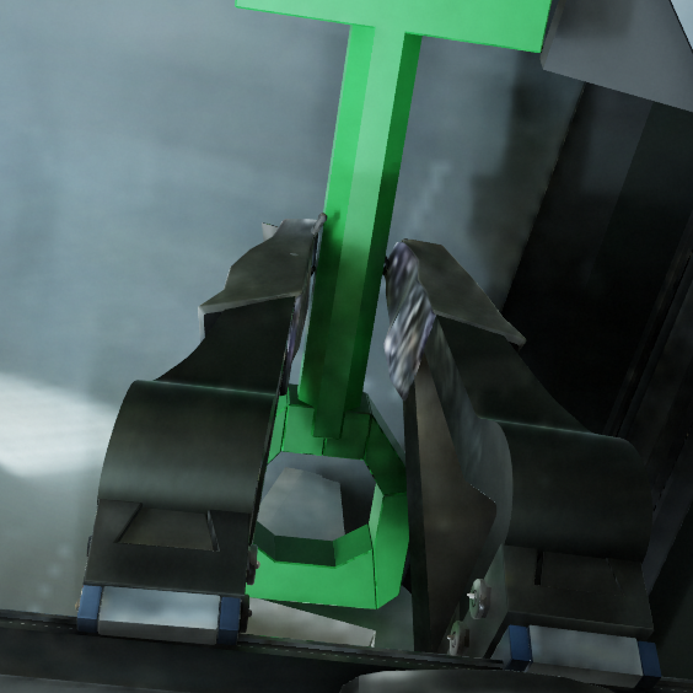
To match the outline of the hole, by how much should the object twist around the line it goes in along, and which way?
Clockwise, 9°.

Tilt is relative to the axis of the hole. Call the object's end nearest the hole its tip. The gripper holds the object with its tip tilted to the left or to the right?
The tip is tilted to the right.

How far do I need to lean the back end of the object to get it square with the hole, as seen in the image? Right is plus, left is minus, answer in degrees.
6°

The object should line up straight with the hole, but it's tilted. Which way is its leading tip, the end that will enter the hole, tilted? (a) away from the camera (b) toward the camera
b

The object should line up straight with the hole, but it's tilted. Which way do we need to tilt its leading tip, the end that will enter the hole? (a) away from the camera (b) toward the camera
a

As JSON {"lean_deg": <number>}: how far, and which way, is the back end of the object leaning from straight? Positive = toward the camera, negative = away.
{"lean_deg": -5}

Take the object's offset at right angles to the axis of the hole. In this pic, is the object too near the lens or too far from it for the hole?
Too far

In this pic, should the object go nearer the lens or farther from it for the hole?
Nearer

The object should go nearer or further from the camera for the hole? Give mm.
Nearer, 7.4 mm.

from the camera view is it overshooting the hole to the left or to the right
to the right

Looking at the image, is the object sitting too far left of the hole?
No
